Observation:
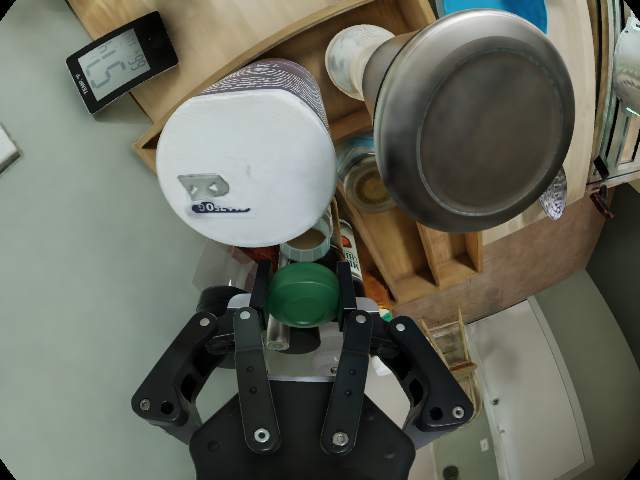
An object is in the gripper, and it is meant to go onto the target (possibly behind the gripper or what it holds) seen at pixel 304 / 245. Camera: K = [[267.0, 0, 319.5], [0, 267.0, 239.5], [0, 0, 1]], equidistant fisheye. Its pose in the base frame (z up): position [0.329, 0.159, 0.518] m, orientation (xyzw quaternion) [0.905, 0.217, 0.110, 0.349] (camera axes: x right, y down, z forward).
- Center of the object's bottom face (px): [304, 287]
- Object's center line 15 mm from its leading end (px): [304, 307]
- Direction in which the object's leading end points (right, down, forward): [-0.05, -0.61, 0.79]
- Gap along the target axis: 35.0 mm
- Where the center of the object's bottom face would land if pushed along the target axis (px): [304, 245]
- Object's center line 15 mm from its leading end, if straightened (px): [304, 308]
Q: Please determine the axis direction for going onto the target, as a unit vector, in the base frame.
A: [0.00, 0.00, -1.00]
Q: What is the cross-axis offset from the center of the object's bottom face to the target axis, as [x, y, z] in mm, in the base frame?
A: [0.6, 0.1, 0.0]
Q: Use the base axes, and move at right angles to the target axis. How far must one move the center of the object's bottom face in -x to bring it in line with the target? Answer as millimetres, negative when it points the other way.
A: -0.6
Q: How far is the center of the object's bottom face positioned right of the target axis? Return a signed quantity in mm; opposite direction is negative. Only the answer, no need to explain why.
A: -0.6
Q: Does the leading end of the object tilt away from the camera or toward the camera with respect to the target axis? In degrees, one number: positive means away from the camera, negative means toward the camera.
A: 5
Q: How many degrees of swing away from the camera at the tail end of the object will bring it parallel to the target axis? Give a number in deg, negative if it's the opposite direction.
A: 5
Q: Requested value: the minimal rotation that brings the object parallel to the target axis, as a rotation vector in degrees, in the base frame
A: [5, 2, 0]
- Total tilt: 5°
